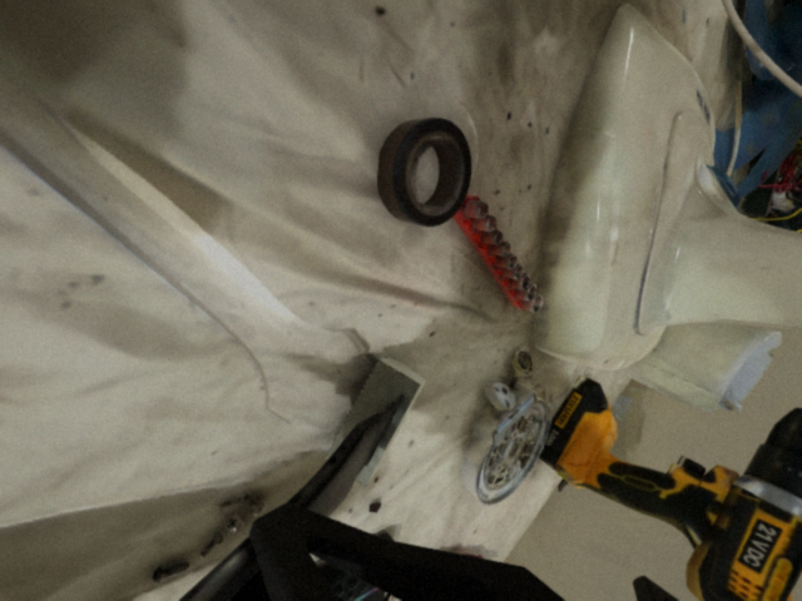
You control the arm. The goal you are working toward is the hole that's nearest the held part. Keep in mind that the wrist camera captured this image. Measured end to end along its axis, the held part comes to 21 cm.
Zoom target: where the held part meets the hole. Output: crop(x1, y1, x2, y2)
crop(150, 271, 480, 601)
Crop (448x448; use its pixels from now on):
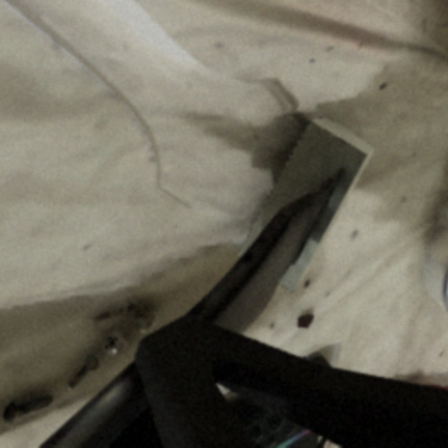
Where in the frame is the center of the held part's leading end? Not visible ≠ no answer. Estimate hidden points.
[312, 220]
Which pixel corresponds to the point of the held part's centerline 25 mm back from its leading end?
[284, 247]
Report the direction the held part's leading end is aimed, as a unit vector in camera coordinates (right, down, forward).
[0.33, -0.02, 0.94]
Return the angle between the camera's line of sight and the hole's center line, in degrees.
19
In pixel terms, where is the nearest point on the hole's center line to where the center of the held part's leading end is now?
[310, 219]
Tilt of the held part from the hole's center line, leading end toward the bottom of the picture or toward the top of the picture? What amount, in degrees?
8° up
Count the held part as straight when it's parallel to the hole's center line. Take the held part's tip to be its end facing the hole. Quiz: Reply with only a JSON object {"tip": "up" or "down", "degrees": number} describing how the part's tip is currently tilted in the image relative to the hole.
{"tip": "up", "degrees": 8}
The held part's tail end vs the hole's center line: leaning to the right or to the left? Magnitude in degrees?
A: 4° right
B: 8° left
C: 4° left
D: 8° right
B
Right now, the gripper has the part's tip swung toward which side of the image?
Right
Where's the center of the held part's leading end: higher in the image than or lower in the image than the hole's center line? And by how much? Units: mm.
0 mm
